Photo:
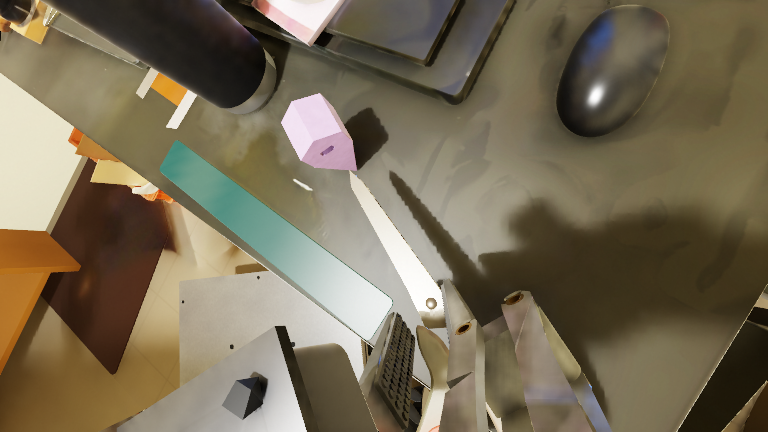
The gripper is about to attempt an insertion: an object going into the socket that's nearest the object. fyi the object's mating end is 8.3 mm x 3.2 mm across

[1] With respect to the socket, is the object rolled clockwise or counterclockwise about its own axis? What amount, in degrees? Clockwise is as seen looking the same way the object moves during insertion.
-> Can't tell exactly from this view: probably between 26° clockwise and 15° counterclockwise. I'd look again from closer, or from another side.
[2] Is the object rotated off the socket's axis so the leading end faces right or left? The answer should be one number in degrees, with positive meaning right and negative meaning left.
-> 2
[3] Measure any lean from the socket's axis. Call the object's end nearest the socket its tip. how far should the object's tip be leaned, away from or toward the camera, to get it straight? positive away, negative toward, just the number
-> -6°
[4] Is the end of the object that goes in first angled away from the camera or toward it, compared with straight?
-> away
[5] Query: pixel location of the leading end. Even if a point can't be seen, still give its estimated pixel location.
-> (349, 170)
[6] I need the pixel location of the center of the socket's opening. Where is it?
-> (327, 150)
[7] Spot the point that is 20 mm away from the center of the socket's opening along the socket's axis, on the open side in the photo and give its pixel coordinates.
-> (339, 172)
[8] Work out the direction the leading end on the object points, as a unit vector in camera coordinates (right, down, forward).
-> [-0.44, -0.83, 0.35]
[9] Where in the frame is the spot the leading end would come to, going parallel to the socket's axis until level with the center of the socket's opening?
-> (336, 145)
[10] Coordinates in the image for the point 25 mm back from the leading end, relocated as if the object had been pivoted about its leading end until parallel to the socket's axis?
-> (365, 198)
